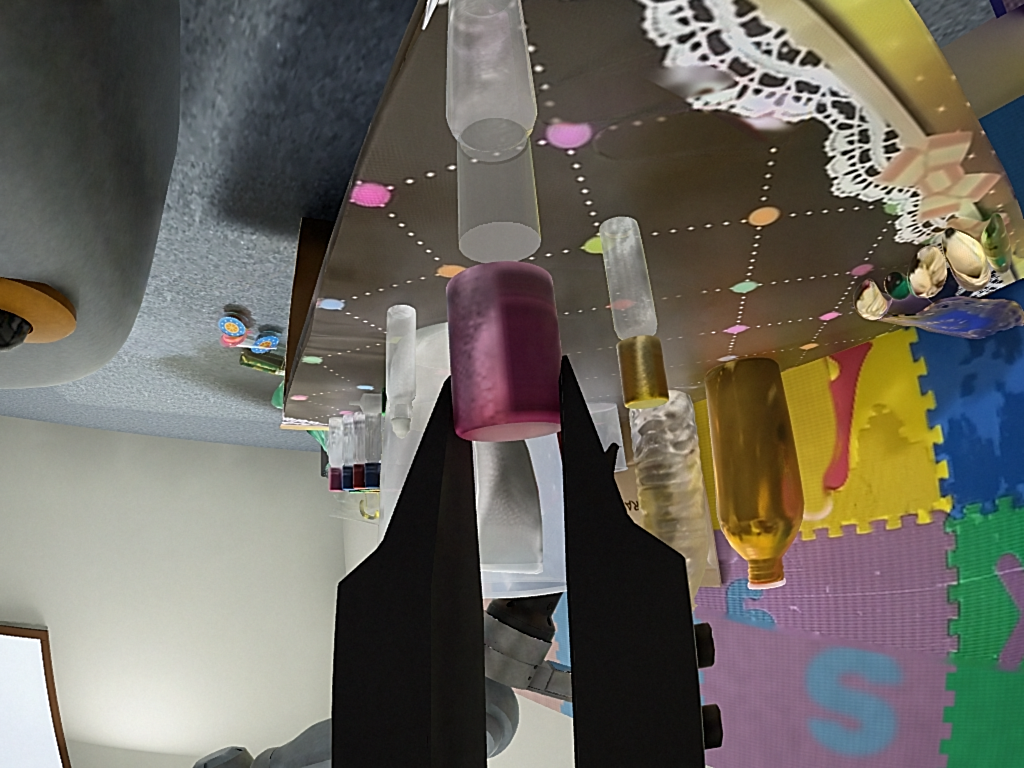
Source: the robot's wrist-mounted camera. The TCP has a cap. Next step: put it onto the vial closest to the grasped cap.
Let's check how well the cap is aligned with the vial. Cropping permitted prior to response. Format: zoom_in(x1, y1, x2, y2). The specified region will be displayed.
zoom_in(350, 160, 670, 480)
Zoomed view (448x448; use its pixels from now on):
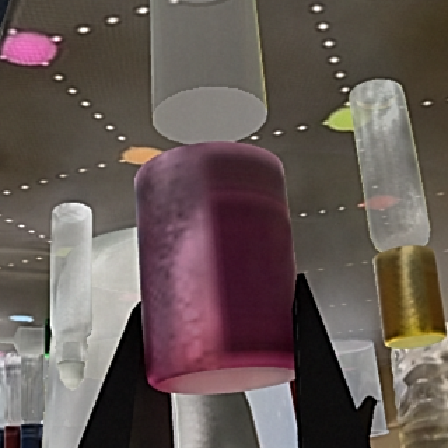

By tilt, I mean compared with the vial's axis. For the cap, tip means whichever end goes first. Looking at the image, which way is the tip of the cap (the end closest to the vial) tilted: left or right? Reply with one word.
left

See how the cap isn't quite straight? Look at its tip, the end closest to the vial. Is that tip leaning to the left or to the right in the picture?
Left

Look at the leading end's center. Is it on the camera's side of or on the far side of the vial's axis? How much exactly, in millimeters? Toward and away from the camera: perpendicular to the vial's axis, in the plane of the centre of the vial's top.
5.5 mm to the far side

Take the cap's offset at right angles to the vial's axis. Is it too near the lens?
No

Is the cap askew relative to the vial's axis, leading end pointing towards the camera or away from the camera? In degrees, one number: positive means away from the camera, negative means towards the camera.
0
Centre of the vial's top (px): (209, 117)
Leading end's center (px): (209, 176)
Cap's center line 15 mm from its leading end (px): (220, 303)
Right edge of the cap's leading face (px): (283, 170)
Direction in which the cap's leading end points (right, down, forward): [-0.09, -0.96, 0.27]
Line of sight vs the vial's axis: 59 deg
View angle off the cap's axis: 63 deg
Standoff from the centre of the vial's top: 4.5 mm
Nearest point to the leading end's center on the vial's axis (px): (212, 153)
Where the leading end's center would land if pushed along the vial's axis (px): (207, 142)
